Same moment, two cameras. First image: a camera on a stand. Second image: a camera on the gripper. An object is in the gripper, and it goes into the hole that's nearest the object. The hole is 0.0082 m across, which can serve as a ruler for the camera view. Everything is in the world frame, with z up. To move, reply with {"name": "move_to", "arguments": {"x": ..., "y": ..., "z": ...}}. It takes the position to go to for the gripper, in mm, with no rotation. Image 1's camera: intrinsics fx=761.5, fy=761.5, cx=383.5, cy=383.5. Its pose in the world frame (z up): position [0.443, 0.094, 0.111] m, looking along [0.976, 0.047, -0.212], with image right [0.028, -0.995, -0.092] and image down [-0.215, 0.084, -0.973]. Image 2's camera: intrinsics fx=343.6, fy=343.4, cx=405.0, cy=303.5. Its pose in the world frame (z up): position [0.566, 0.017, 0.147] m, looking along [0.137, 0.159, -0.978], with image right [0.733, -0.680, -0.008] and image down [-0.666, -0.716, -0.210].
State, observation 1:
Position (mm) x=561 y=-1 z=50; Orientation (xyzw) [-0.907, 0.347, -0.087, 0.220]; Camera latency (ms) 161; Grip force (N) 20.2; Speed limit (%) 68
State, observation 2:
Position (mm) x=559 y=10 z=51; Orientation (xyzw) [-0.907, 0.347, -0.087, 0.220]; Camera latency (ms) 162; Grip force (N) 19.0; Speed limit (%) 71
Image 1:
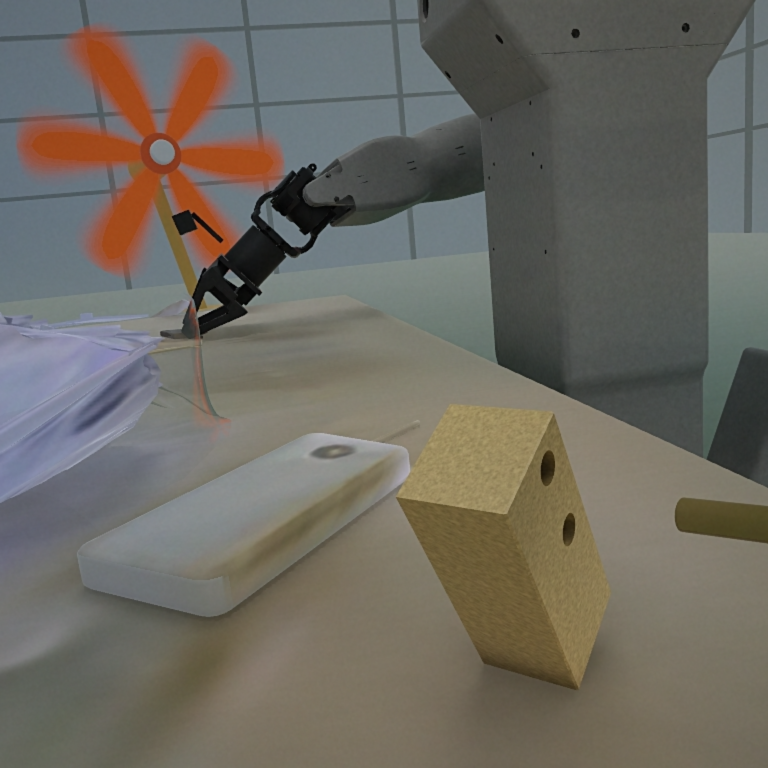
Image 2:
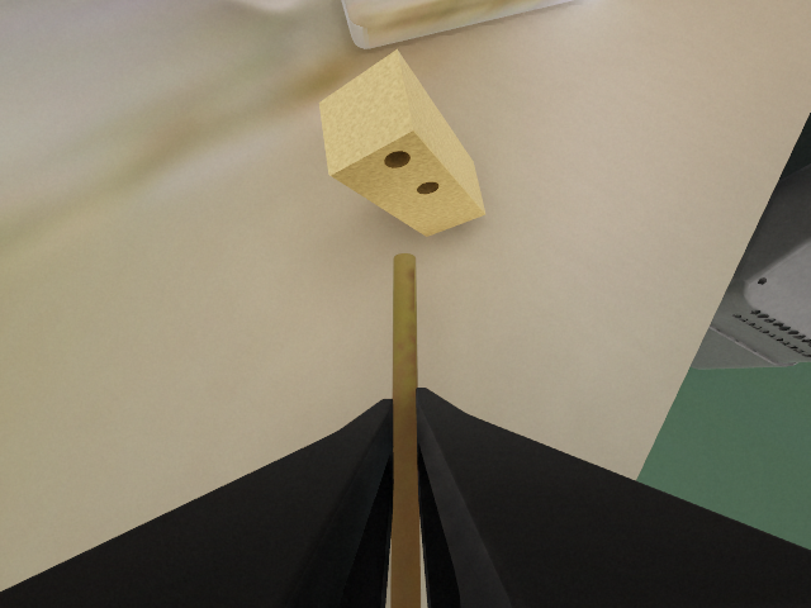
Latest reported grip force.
19.0 N
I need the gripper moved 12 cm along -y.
{"name": "move_to", "arguments": {"x": 559, "y": -110, "z": 51}}
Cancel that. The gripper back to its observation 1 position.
{"name": "move_to", "arguments": {"x": 561, "y": -1, "z": 50}}
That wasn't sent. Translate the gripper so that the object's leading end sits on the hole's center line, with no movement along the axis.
{"name": "move_to", "arguments": {"x": 561, "y": 8, "z": 56}}
